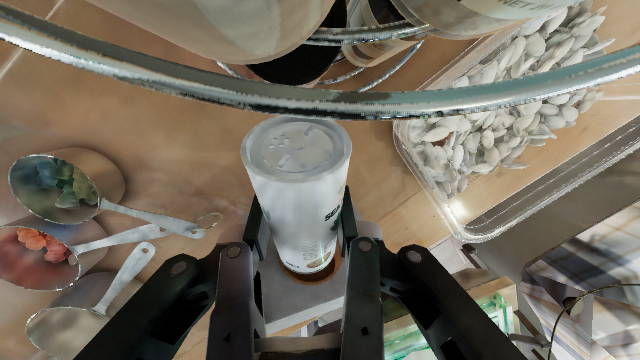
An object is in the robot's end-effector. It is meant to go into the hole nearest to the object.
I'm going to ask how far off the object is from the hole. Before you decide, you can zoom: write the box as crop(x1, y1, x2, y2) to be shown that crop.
crop(210, 90, 420, 300)
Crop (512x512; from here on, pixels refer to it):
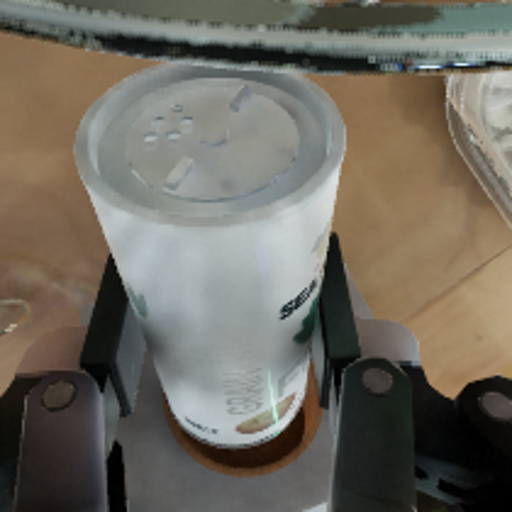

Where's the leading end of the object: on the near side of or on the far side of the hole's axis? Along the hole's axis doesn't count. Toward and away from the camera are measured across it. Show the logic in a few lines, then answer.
Leading end at (236, 374), hole at (244, 390)
Gap along the axis ≈ 11.5 mm
Pushed straight in, it lands at (232, 391)
Its miss has a component of 4.2 px to the near side
Scale that way ≈ 3.1 px/mm
Offset = 4.2 / 3.1 = 1.4 mm
Final answer: near side

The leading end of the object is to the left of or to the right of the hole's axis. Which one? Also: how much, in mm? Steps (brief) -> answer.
Leading end at (236, 374), hole at (244, 390)
Gap along the axis ≈ 11.5 mm
Pushed straight in, it lands at (232, 391)
Its miss has a component of 11.2 px left
Scale that way ≈ 3.23 px/mm
Offset = 11.2 / 3.23 = 3.5 mm
Final answer: left, 3.5 mm

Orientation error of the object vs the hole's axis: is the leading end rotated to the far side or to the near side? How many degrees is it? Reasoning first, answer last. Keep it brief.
If it were straight, the object would be seen about 27° from end-on
It's seen about 24° from end-on
Its back end leans 27 - 24 = 3° to the near side, so its leading end points to the far side
Final answer: far side, 3°

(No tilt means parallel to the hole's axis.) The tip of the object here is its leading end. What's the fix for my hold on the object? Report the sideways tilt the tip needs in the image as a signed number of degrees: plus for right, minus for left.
-7°

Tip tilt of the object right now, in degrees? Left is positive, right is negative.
-7°

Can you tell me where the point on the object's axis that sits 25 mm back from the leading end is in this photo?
(232, 333)

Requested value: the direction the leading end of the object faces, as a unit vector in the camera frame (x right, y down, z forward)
[-0.01, 0.66, 0.75]

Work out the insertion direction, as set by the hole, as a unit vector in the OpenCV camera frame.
[-0.14, 0.69, 0.71]

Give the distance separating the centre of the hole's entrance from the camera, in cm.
16.2 cm

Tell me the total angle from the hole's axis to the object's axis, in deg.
8°
